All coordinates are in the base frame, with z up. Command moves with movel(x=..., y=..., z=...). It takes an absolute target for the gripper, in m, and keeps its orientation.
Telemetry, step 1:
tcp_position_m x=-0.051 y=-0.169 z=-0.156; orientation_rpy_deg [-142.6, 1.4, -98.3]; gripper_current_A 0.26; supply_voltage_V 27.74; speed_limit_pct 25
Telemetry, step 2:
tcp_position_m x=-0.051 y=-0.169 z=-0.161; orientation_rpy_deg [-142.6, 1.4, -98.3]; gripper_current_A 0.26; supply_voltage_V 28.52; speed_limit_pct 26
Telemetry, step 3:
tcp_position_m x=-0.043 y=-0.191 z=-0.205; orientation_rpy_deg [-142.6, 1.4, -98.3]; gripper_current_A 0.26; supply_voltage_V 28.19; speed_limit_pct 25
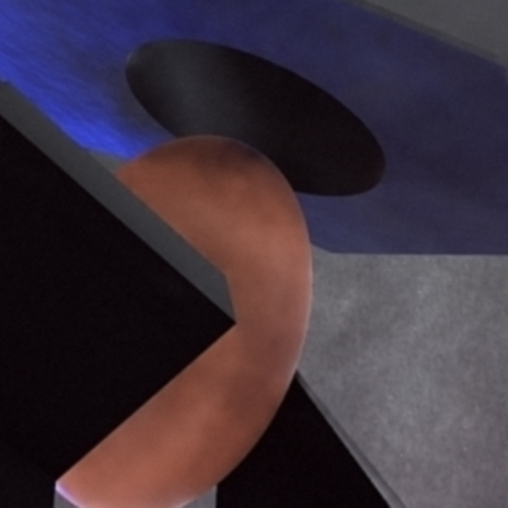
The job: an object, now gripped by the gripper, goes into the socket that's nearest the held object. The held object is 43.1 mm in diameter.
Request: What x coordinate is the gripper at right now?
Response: -0.043
